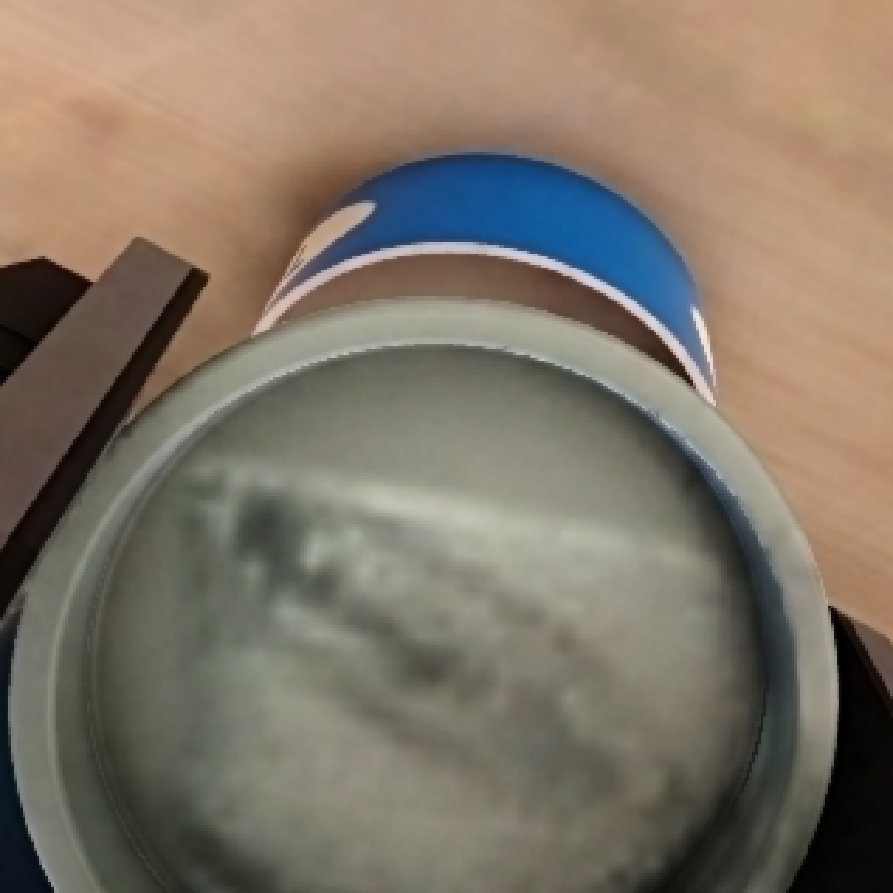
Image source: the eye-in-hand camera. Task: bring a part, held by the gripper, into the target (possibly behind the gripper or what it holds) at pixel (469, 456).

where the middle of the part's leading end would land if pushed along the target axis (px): x=479, y=397
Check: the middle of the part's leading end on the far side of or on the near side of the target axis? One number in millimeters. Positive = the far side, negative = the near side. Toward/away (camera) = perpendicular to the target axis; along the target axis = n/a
-9.6
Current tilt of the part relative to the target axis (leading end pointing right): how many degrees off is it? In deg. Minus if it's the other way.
-6
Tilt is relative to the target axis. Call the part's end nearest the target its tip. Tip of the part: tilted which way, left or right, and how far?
6° to the left
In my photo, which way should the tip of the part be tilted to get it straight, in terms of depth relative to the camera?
Toward the camera
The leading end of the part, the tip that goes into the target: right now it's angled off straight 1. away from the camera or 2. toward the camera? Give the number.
1
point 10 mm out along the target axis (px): x=458, y=518
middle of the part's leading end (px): x=431, y=656
